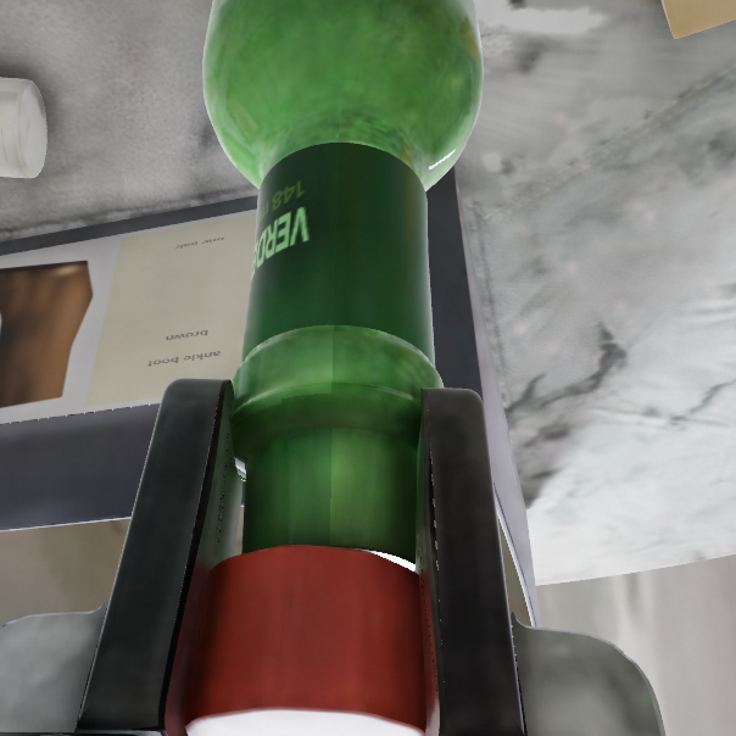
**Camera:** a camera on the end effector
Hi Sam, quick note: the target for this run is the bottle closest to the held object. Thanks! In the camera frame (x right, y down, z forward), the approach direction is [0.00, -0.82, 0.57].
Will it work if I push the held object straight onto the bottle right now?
No. Tilt the held object's back end 5° away from the camera, pivoting on its leading end. Shift the held object 2.0 mm right and 3.0 mm away from the camera. Then slide it straight on.
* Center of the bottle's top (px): [333, 580]
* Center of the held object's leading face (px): [315, 594]
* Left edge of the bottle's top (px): [238, 578]
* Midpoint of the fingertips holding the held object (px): [324, 428]
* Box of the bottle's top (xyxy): [240, 547, 427, 608]
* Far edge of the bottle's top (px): [332, 608]
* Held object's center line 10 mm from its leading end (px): [309, 695]
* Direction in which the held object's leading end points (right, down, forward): [0.01, -0.76, 0.65]
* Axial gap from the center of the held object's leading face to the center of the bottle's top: 2.4 mm
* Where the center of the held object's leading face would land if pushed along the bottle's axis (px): [315, 570]
